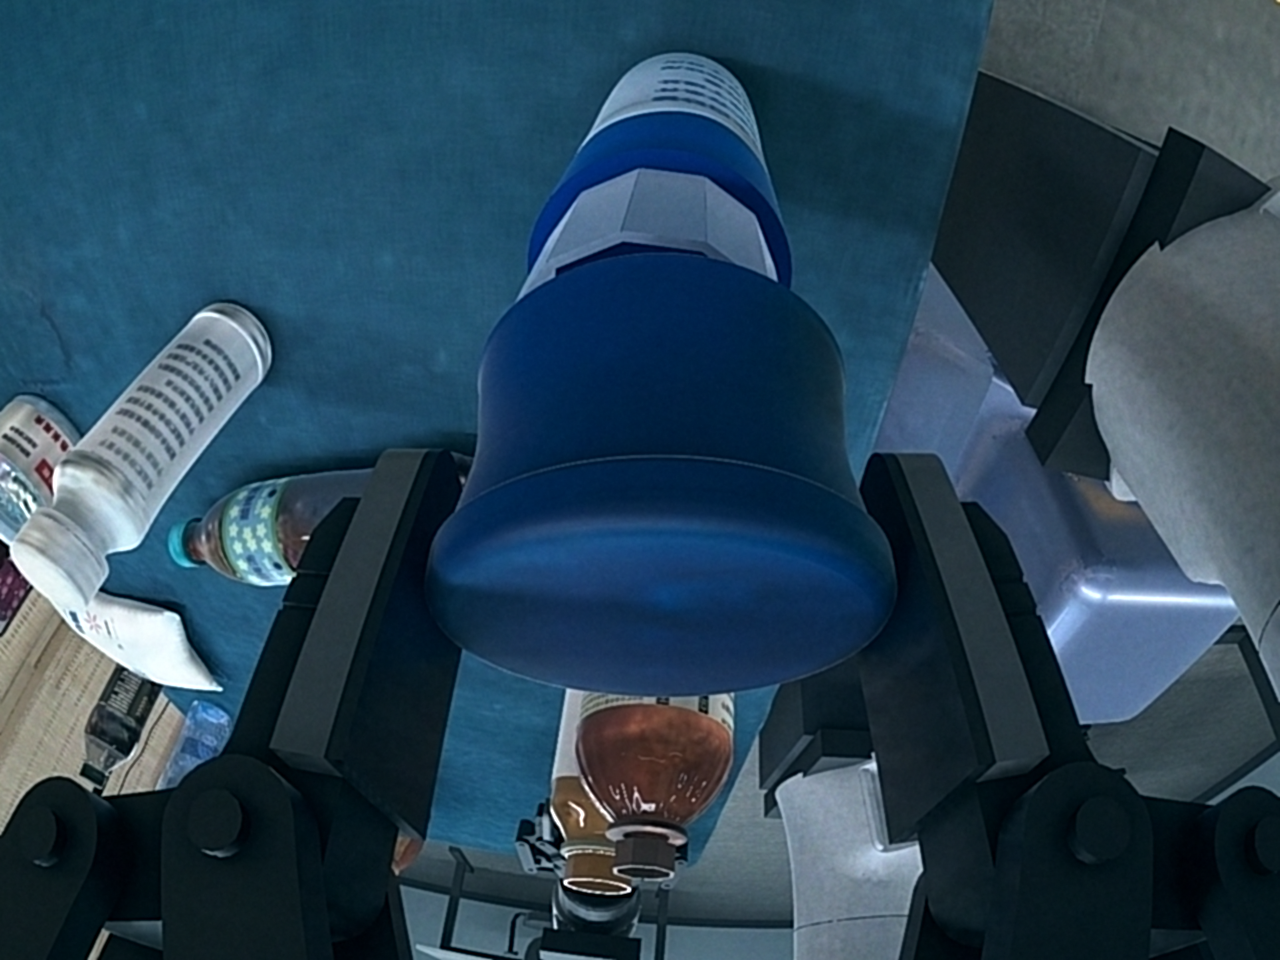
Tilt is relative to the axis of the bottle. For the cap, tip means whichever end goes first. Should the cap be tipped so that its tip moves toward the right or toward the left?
Its tip should move toward the right.
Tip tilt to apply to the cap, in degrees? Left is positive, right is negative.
-4.2°
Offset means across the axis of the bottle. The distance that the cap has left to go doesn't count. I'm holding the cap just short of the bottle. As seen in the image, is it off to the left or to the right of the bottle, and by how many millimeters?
To the right, 2 mm
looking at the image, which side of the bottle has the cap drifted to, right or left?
right
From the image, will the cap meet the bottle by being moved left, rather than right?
Yes
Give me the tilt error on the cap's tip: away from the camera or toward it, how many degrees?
Toward the camera, 12.9°
